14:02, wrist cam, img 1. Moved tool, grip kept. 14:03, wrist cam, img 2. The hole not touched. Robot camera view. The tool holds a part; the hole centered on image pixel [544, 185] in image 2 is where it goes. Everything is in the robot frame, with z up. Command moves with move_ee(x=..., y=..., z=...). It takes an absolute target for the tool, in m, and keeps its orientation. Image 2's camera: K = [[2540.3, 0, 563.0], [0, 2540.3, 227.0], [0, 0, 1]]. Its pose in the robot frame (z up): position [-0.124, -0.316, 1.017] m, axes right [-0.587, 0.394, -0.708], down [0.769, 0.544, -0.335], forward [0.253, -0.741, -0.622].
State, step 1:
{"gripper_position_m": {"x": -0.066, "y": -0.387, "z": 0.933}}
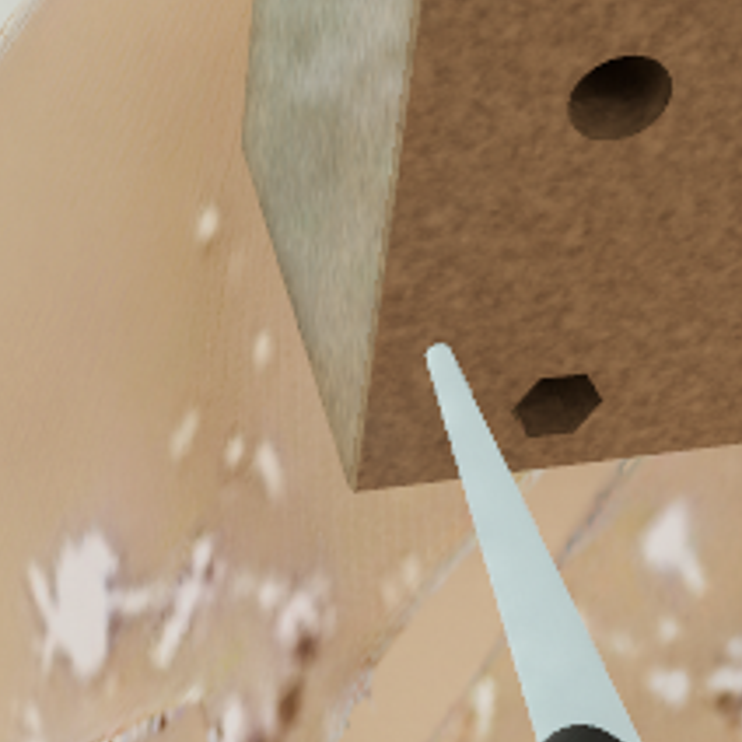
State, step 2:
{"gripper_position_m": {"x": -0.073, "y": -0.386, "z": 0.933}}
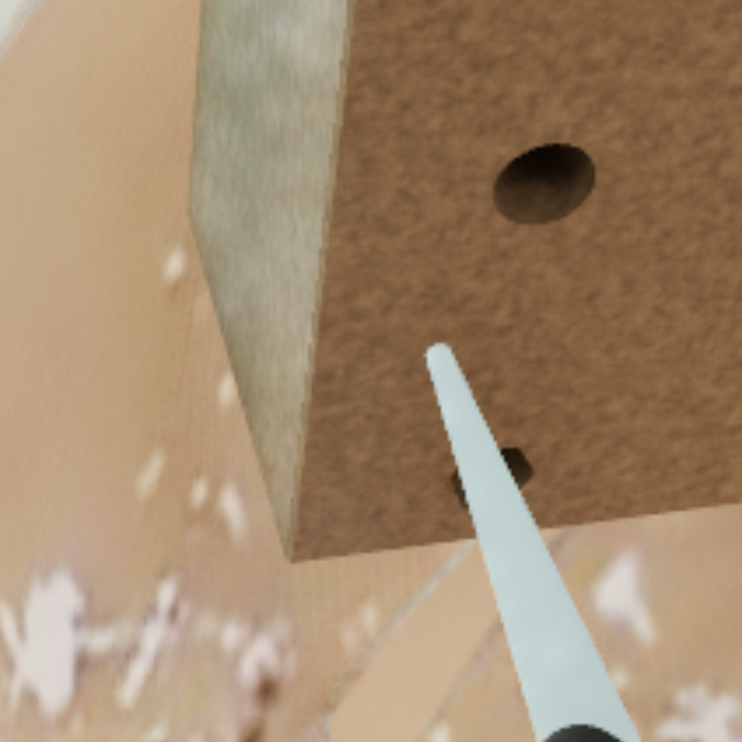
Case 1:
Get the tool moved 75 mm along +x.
move_ee(x=0.002, y=-0.386, z=0.933)
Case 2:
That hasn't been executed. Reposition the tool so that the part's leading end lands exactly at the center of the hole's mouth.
move_ee(x=-0.080, y=-0.399, z=0.923)
